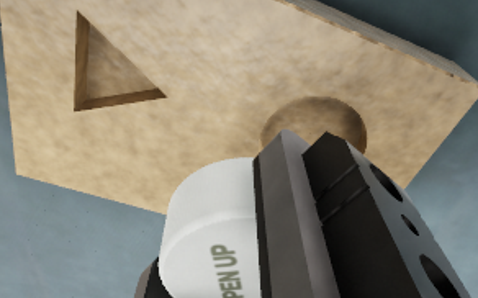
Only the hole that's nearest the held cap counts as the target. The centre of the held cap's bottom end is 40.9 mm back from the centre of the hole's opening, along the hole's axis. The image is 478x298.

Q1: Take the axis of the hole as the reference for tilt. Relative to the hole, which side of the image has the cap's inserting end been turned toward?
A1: Left
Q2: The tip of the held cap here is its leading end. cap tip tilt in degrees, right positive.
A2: -4
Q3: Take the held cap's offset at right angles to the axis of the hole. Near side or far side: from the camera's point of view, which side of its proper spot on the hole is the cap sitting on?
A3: Near side
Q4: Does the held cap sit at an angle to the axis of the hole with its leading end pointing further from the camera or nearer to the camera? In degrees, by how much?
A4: nearer, 2°
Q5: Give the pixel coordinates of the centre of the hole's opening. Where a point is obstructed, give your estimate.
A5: x=312, y=147
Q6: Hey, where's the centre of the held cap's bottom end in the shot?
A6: x=246, y=219
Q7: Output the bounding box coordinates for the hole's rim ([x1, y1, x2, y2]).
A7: [259, 96, 367, 189]
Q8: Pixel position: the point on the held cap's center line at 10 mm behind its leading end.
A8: x=247, y=258
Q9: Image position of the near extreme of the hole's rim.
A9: x=312, y=95
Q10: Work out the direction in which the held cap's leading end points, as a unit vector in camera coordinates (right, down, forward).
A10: [-0.07, -0.65, 0.76]
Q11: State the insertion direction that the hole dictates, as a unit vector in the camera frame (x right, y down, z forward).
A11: [0.01, -0.63, 0.77]
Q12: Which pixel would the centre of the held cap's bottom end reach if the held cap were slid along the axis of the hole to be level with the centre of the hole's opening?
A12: x=254, y=124
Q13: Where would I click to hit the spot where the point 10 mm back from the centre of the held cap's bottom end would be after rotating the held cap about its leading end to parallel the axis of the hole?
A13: x=243, y=258
